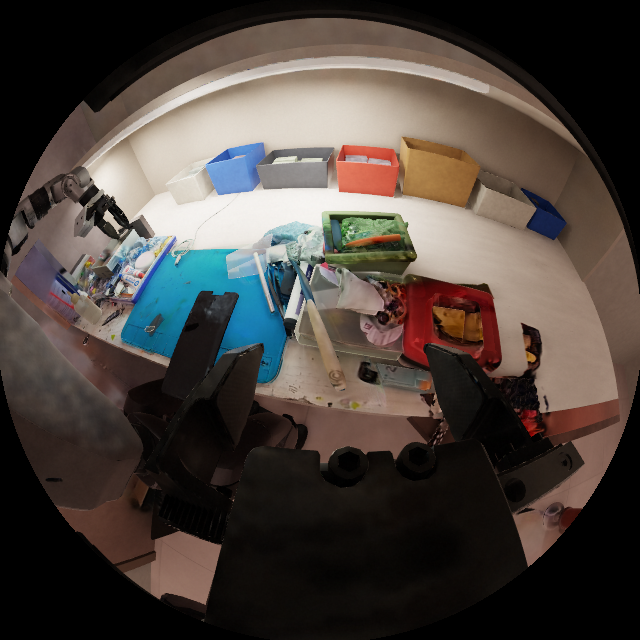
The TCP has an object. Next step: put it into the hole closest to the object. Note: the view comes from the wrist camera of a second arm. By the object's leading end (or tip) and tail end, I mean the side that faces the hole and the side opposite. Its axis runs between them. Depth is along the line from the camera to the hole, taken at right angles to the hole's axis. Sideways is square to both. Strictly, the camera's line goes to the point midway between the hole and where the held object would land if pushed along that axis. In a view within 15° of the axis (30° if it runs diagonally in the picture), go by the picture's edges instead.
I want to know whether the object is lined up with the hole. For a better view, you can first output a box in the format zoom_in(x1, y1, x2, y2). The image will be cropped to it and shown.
zoom_in(80, 190, 180, 290)
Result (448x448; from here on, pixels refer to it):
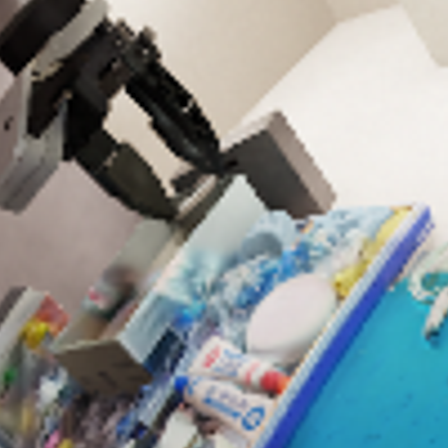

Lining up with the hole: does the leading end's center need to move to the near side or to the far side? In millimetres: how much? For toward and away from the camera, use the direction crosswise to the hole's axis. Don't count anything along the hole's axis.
Unclear from this view: somewhere between 12 mm to the far side and 27 mm to the far side. A closer look or another angle would help.
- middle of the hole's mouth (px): (212, 174)
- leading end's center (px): (202, 186)
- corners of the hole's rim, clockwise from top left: (187, 185), (235, 157), (239, 163), (191, 190)
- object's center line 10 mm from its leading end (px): (196, 198)
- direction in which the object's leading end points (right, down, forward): [-0.26, -0.83, 0.49]
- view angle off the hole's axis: 46°

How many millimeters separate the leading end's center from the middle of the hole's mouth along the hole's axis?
Unclear at this size: roughly 0 to 45 mm. A closer look would help.
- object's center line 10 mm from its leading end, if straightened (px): (194, 199)
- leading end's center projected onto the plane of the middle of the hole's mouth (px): (224, 155)
